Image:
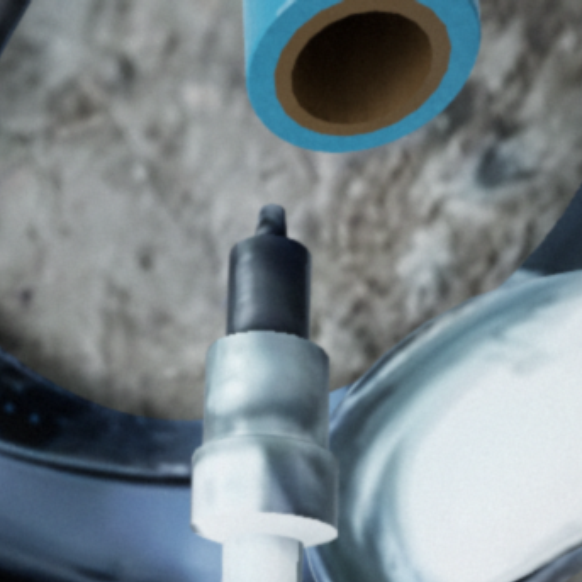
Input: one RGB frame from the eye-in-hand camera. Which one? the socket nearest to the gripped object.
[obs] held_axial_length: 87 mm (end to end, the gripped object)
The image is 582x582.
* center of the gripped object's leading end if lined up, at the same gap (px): (370, 233)
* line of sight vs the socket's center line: 49°
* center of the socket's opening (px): (360, 72)
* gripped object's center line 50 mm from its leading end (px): (263, 533)
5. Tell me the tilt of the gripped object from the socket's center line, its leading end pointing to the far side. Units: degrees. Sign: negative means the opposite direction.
-1
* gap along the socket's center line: 28.5 mm
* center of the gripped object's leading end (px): (272, 211)
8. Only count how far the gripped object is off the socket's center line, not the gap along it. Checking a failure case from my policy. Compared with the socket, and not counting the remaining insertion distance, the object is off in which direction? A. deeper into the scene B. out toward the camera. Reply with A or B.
B
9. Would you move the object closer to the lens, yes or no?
No
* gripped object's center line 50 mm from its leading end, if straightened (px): (286, 531)
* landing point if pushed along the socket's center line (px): (264, 43)
